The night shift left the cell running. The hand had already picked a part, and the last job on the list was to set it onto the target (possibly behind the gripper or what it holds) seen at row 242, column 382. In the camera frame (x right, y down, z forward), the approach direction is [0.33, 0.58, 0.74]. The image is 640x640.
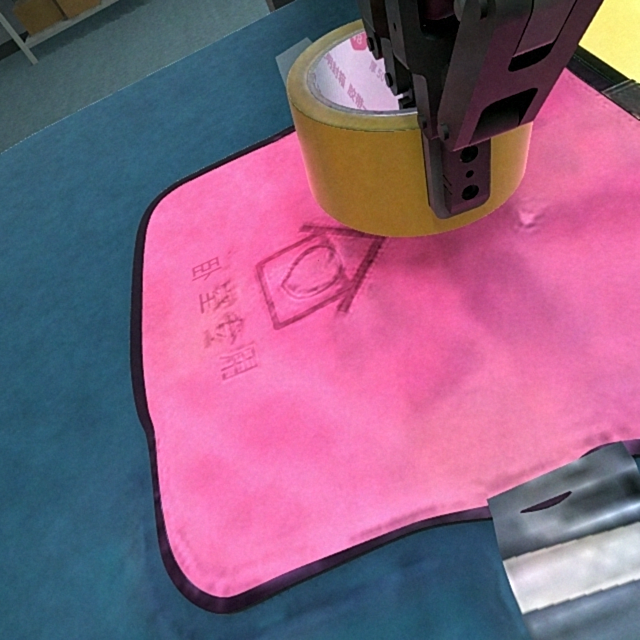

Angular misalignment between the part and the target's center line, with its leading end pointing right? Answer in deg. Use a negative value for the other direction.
-9.3
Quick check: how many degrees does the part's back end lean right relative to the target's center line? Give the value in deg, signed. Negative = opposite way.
9.3
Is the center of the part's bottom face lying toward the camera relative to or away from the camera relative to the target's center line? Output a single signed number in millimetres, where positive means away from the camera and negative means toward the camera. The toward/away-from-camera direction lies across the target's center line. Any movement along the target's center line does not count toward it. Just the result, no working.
6.0
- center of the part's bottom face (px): (409, 164)
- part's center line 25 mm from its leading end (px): (406, 115)
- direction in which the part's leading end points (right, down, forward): [0.18, 0.63, 0.76]
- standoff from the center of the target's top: 36.7 mm
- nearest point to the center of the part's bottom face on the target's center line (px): (363, 188)
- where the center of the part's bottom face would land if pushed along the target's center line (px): (424, 220)
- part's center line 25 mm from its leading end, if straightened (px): (397, 118)
